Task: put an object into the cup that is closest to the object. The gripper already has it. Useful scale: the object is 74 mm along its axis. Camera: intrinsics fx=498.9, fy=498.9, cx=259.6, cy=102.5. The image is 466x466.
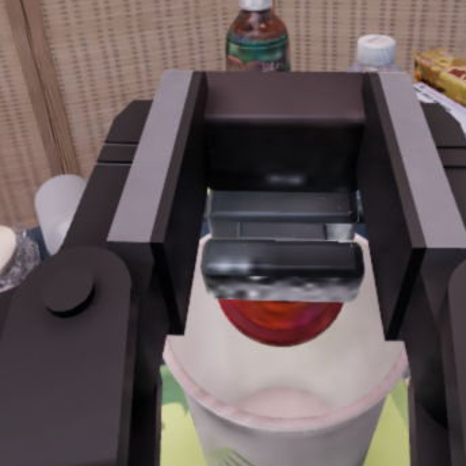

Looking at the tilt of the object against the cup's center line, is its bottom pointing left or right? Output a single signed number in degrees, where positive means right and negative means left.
-1
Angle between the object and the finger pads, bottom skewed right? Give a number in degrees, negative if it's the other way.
0
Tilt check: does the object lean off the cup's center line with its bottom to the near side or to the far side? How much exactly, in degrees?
Far side, 21°
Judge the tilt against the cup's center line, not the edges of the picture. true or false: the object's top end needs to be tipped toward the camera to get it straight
false
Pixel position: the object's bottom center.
[280, 279]
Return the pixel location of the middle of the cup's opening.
[284, 298]
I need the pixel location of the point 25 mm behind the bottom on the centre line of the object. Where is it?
[281, 239]
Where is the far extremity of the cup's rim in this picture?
[282, 219]
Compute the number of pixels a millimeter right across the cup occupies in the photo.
3.4
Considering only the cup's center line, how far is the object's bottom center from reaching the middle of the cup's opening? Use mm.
7 mm
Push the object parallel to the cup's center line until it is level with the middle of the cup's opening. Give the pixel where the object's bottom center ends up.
[281, 297]
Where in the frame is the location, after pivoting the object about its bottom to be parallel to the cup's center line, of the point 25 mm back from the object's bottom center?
[278, 210]
